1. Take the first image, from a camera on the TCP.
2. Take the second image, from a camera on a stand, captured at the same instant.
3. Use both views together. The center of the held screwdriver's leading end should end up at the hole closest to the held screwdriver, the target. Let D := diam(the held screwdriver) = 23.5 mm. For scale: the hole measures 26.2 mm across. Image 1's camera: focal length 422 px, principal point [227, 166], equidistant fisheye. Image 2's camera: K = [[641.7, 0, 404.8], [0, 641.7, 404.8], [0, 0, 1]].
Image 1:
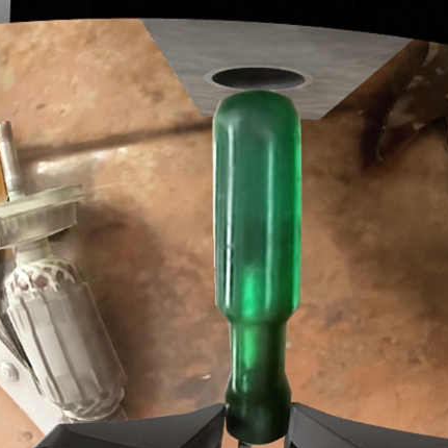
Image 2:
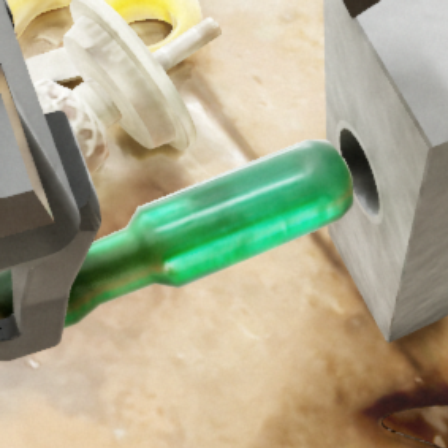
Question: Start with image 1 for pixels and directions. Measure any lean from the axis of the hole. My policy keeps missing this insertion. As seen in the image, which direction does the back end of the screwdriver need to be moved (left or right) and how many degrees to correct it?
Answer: Left, 2 degrees

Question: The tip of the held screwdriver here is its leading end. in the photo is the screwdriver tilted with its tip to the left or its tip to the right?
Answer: left

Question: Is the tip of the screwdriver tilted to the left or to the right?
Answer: The tip is tilted to the left.

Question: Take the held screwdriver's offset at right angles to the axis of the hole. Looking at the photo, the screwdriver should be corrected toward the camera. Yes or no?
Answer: No

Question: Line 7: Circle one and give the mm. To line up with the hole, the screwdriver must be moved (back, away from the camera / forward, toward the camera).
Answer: Back, away from the camera, 2.7 mm
